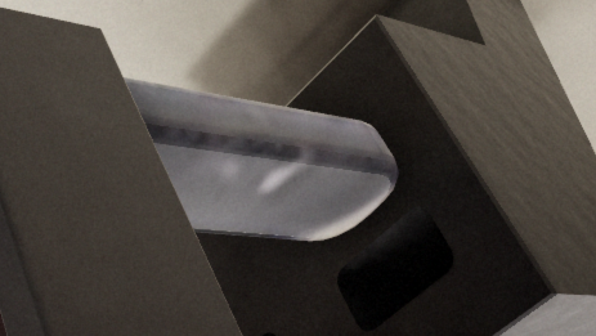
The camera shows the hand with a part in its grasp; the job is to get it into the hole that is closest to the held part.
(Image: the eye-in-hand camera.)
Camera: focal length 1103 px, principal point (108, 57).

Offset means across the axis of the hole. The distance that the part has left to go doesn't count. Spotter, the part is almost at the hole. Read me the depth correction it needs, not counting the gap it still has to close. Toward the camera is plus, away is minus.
+1.0 mm
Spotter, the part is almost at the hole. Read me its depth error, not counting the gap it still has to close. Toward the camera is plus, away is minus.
-1.0 mm
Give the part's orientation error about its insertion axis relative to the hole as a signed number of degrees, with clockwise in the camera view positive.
-2°
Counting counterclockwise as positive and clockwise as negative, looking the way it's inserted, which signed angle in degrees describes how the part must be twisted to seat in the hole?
-2°
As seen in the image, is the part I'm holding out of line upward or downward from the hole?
upward
